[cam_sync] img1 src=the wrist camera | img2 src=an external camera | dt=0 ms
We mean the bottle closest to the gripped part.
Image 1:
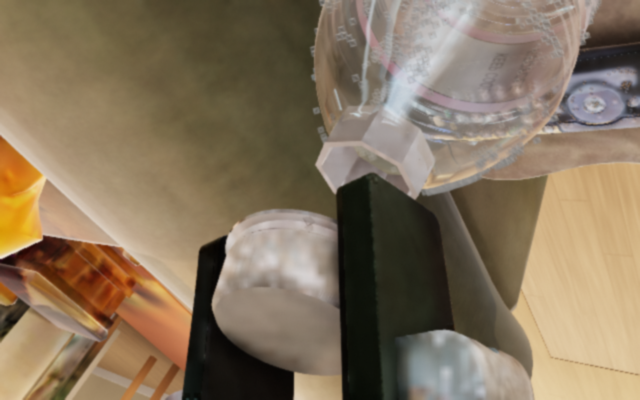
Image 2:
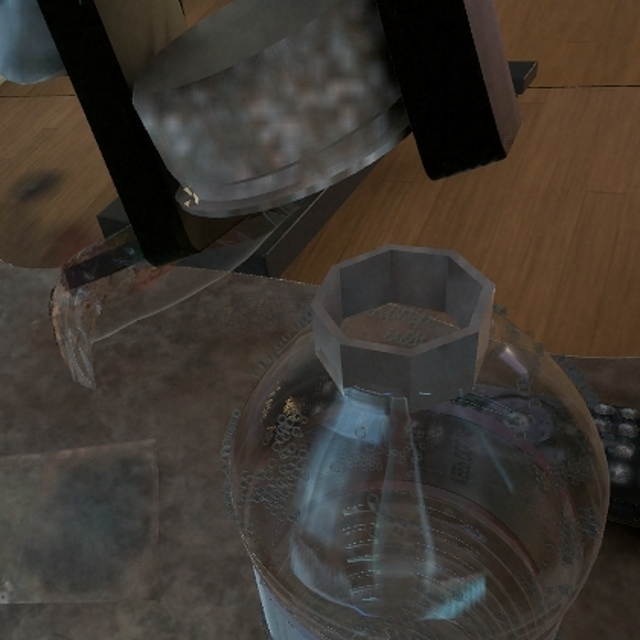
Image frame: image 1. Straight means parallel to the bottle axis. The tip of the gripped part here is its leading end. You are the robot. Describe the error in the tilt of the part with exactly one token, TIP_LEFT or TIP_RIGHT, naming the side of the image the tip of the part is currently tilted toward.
TIP_LEFT
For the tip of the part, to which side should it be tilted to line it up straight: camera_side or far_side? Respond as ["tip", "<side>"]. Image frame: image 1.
["tip", "camera_side"]
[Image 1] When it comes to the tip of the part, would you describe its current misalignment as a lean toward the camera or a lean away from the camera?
Away
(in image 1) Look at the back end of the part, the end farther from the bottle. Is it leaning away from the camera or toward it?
Toward it
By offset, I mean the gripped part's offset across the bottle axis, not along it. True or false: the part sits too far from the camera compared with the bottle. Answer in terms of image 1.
False
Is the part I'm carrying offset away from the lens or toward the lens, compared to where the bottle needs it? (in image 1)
It's offset toward the lens.
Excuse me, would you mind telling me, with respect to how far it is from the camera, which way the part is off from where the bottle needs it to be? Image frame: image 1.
Too near the camera
